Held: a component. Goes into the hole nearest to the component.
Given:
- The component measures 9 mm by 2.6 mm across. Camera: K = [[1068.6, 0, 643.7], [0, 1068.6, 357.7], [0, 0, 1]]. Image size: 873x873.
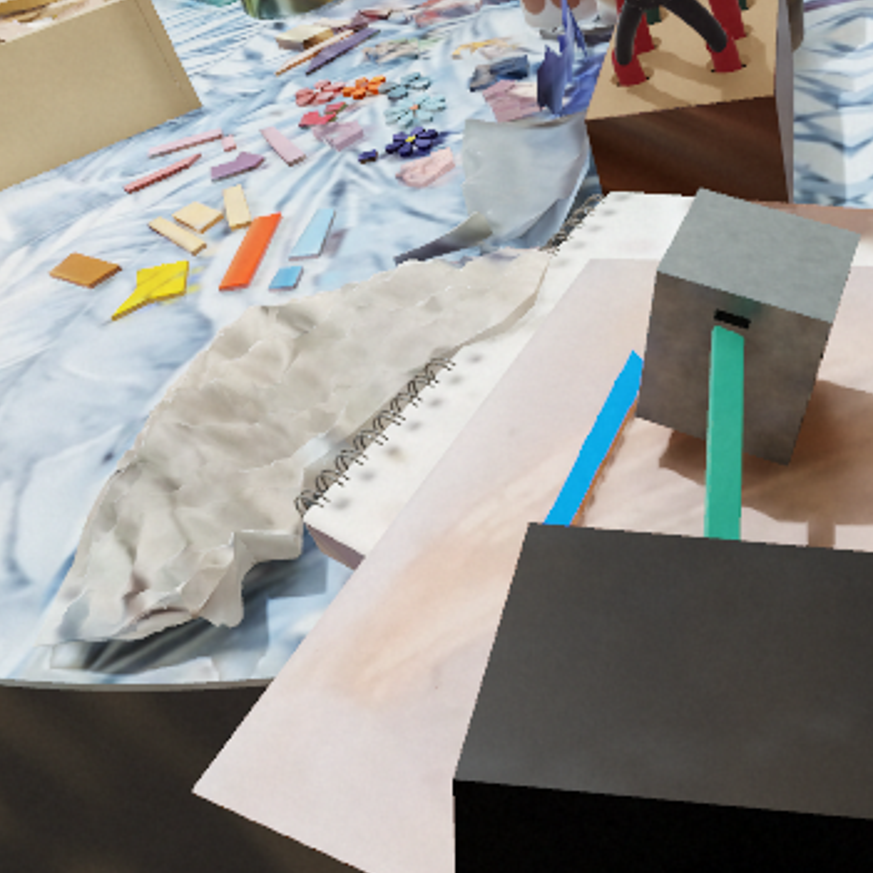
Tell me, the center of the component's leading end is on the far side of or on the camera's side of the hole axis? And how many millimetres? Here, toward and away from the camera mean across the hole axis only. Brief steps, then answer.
Leading end at (728, 332), hole at (731, 319)
Gap along the axis ≈ 3.8 mm
Pushed straight in, it lands at (731, 324)
Its miss has a component of 4.8 px away from the camera
Scale that way ≈ 2.67 px/mm
Offset = 4.8 / 2.67 = 1.8 mm
Final answer: Far side, 1.8 mm

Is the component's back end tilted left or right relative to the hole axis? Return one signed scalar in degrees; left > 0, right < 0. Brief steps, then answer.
Leading end at (728, 332)
50 mm back along its center line: (724, 465)
If it were straight, that would be at (673, 459)
The difference has a component of 48.2 px right
At about 4.12 px/mm, that's 48.2 / 4.12 = 11.7 mm
Its back end leans asin(11.7 / 50) = 14° that way, so its leading end points left
Final answer: -14

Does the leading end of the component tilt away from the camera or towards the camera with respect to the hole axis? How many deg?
Away, 4°
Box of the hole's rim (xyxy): [713, 308, 750, 329]
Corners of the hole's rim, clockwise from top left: (715, 308), (750, 319), (748, 329), (713, 319)
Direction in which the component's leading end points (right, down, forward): [0.08, -0.66, 0.75]
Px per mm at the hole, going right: 3.6
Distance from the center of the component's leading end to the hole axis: 1.8 mm
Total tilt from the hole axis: 14°
